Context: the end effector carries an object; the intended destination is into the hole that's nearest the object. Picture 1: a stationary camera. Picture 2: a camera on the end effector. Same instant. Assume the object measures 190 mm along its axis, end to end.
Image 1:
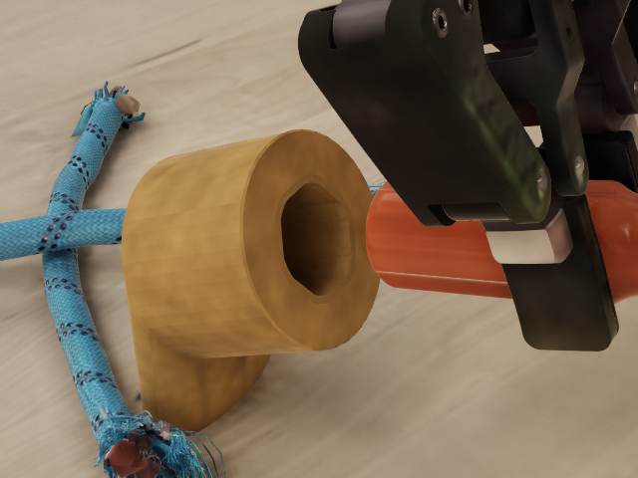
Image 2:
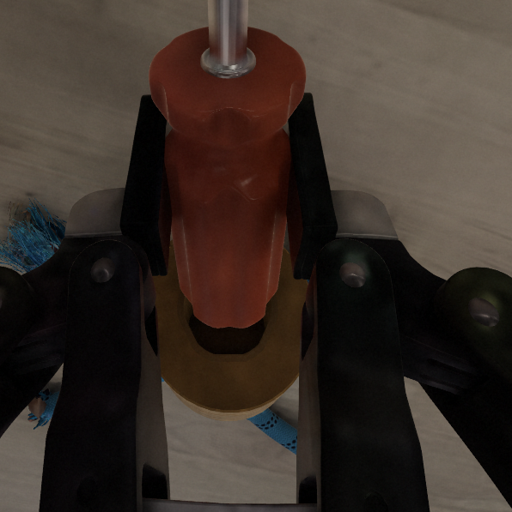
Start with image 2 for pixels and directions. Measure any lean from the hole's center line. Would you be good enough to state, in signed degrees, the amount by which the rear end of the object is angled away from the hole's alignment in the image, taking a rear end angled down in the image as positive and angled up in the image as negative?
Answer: -11°
